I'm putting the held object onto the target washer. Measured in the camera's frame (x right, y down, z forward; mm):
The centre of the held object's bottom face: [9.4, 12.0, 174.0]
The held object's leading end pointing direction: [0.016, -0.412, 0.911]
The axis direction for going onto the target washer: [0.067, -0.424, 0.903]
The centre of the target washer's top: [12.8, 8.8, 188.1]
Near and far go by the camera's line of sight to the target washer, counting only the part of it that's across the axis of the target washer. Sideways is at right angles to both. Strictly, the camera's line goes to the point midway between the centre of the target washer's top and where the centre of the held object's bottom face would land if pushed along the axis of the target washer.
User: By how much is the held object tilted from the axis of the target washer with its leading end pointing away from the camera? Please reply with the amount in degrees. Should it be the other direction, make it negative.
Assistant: 1
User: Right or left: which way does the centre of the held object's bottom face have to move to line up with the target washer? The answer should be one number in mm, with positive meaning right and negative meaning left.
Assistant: 2.4
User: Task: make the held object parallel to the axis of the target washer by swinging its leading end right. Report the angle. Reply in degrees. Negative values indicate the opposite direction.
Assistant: 3
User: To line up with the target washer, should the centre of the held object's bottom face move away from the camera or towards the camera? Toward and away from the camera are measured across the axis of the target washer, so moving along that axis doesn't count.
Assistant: Away
